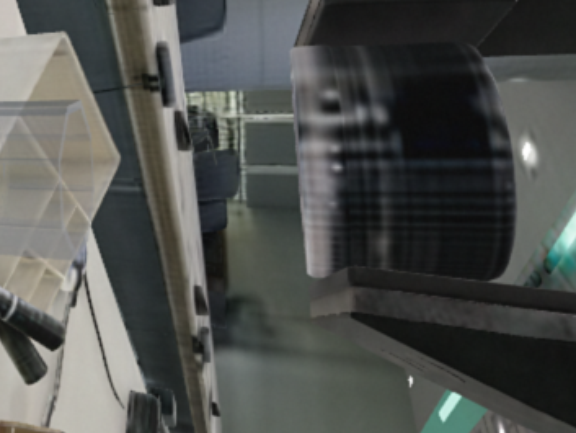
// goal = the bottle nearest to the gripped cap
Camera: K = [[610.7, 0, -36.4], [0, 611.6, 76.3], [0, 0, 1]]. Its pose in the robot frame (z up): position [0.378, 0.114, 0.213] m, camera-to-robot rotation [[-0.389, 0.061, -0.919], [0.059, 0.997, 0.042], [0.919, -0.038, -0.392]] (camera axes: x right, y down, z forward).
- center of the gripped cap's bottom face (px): [298, 159]
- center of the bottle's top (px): [78, 176]
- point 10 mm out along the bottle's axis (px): [140, 178]
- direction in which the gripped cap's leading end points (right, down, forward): [-0.89, 0.07, 0.46]
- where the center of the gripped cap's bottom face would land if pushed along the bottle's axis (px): [75, 156]

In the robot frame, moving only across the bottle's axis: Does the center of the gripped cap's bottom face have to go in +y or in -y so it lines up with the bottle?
+y

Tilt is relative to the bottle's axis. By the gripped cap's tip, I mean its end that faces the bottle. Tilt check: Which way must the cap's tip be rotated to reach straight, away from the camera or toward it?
The tip must be rotated 5° toward the camera.

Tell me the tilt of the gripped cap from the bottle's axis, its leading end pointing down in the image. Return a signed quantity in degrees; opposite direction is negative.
1

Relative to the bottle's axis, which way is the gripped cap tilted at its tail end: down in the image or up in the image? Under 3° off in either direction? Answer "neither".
neither

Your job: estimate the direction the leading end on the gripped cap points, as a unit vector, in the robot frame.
[-0.07, 0.04, -1.00]

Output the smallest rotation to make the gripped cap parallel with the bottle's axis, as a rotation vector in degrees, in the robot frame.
[-2, -4, 0]

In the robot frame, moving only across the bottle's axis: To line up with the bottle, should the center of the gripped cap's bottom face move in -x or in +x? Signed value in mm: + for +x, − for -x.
-1.5

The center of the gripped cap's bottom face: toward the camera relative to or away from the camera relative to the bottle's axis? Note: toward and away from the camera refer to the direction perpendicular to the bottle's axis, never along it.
toward

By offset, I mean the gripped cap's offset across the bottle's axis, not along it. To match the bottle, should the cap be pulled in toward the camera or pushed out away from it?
Pushed out

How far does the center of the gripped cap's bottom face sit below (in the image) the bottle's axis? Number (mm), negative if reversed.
-3.3
